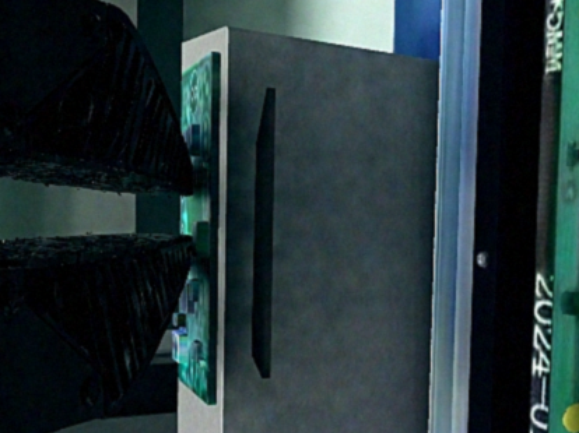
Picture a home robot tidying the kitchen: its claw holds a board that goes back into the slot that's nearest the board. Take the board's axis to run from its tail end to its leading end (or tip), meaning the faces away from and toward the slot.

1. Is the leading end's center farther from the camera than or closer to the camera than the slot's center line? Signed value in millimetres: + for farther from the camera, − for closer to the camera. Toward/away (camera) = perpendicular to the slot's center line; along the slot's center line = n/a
-19.7
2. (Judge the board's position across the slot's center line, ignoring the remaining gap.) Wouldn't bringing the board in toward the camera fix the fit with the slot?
No
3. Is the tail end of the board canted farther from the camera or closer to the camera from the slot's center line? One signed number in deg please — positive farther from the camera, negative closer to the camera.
-9
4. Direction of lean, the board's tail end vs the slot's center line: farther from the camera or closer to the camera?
Closer
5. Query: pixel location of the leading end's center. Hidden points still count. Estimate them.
[179, 228]
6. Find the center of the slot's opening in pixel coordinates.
[263, 234]
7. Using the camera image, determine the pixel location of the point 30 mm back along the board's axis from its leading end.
[207, 230]
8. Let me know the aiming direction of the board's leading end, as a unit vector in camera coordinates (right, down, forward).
[-0.50, -0.07, 0.86]
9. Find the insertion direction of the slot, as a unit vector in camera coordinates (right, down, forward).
[-0.63, -0.07, 0.78]
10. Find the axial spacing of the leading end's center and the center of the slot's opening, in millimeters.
1.9 mm
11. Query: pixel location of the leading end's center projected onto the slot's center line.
[266, 234]
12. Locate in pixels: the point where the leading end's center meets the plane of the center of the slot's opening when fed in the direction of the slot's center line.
[177, 227]
